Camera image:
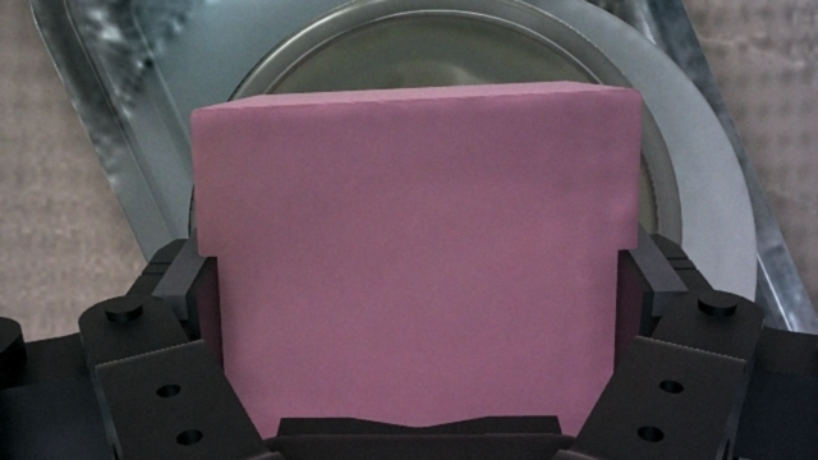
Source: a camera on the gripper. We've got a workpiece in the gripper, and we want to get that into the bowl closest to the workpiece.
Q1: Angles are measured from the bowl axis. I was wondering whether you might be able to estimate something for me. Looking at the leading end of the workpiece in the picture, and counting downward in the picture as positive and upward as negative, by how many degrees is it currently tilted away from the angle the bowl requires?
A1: -9°
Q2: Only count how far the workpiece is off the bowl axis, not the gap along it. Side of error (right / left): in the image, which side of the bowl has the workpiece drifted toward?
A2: Left
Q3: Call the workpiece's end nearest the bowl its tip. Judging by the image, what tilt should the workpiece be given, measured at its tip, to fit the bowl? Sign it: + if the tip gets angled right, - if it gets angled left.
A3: -4°
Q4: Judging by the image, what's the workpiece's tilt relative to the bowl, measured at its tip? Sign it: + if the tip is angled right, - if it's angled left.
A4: 4°
